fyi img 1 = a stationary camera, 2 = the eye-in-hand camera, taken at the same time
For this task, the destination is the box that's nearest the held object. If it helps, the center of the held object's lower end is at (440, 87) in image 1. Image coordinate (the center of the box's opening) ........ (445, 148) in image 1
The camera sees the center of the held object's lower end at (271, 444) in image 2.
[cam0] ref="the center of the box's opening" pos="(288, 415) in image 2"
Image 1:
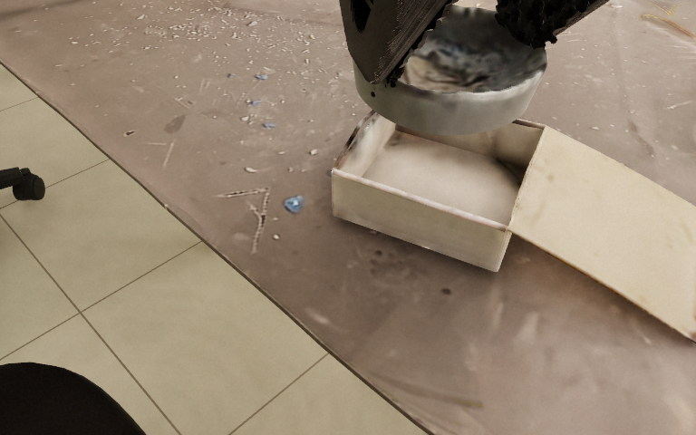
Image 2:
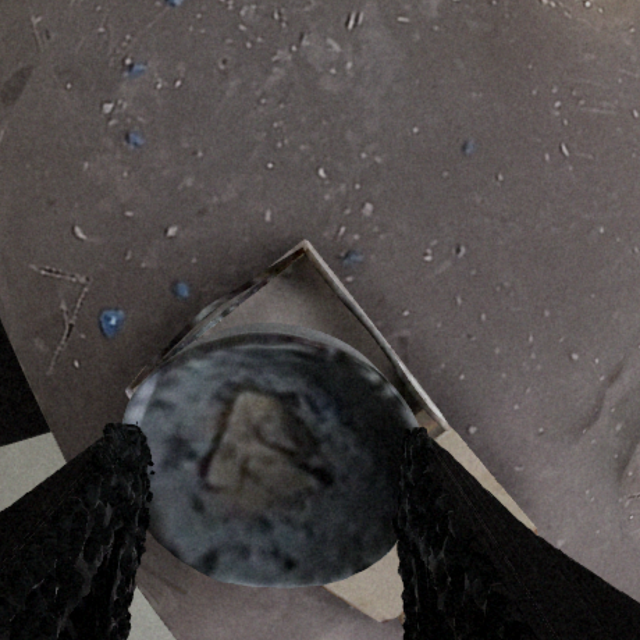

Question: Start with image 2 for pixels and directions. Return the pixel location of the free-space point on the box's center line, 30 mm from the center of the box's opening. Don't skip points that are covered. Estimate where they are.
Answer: (284, 484)
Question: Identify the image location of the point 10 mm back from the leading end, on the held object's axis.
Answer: (269, 471)
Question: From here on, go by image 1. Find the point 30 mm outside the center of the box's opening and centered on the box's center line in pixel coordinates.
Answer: (459, 59)
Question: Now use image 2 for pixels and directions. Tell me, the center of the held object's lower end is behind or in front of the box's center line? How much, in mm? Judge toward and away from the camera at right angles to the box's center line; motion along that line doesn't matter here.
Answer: in front, 2.6 mm
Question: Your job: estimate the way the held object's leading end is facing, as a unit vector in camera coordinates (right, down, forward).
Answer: [0.02, -0.20, 0.98]
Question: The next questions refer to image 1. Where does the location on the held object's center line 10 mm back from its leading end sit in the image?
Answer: (446, 55)
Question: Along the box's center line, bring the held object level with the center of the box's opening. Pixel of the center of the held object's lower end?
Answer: (432, 145)
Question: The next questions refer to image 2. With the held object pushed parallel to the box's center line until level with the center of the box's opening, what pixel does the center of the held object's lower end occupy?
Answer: (275, 403)
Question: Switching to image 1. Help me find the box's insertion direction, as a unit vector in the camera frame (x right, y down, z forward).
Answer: [-0.01, 0.72, 0.70]
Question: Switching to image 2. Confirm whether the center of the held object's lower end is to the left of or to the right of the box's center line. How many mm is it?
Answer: left, 3.0 mm
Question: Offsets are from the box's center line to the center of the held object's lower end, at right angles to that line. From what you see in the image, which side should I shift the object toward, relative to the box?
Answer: The right
